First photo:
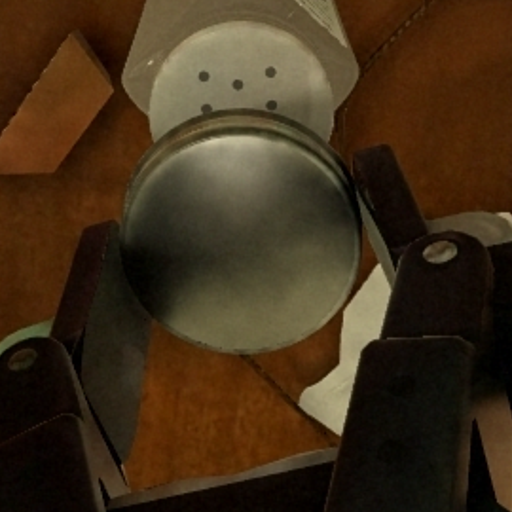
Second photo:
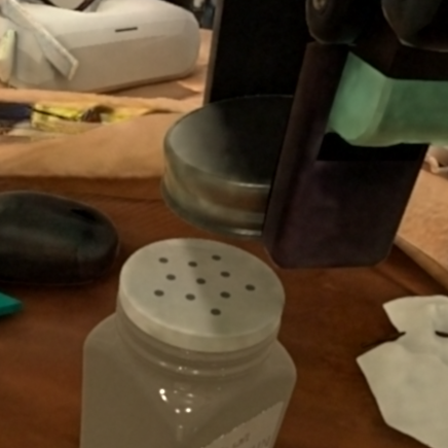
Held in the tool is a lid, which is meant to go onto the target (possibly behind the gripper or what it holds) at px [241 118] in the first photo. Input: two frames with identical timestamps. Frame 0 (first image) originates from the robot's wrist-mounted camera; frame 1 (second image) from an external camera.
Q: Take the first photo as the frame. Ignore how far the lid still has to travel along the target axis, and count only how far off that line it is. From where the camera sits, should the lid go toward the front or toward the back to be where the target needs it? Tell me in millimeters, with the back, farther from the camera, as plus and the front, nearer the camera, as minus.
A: -9.9 mm

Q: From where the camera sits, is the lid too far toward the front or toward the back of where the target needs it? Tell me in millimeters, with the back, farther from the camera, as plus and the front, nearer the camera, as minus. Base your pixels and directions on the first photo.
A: +9.9 mm

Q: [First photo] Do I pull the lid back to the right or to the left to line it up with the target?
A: right

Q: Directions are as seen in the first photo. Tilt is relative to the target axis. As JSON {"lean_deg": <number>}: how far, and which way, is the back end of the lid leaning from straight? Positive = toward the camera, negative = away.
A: {"lean_deg": 8.3}

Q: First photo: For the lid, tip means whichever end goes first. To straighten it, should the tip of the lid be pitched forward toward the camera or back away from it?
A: The tip should be pitched forward toward the camera.

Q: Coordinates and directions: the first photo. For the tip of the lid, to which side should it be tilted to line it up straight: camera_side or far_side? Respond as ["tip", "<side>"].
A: ["tip", "camera_side"]

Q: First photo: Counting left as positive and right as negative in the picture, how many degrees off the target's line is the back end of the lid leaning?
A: 2.6°

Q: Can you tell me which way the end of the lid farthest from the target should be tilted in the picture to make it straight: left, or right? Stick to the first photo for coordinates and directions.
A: Right

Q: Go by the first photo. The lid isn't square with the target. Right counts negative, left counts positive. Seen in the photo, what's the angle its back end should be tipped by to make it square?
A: -2.6°
